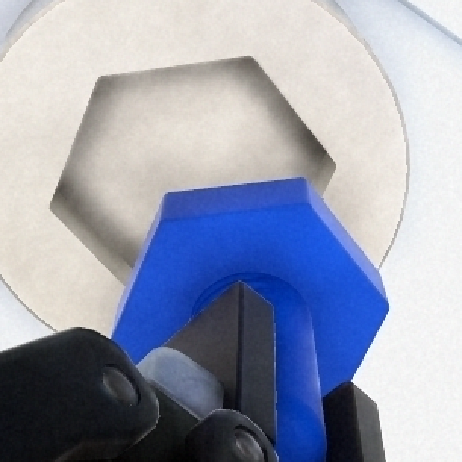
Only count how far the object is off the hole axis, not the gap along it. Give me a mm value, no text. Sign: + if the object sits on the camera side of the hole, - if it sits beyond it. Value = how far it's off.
-16.6
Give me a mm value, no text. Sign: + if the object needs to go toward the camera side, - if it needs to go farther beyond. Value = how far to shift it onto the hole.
16.6
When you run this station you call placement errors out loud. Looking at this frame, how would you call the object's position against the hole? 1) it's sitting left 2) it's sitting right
2
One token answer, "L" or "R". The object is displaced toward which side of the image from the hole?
R
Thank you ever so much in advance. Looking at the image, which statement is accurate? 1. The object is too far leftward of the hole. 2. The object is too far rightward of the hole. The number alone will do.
2
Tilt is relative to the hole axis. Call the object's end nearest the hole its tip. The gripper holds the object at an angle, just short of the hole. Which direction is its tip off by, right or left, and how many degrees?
Right, 4 degrees
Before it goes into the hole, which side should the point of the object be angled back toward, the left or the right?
It should be angled back toward the left.
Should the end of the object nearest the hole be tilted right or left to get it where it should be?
left
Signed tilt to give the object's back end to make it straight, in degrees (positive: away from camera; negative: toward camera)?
+2°
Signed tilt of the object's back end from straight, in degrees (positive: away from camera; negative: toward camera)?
-2°
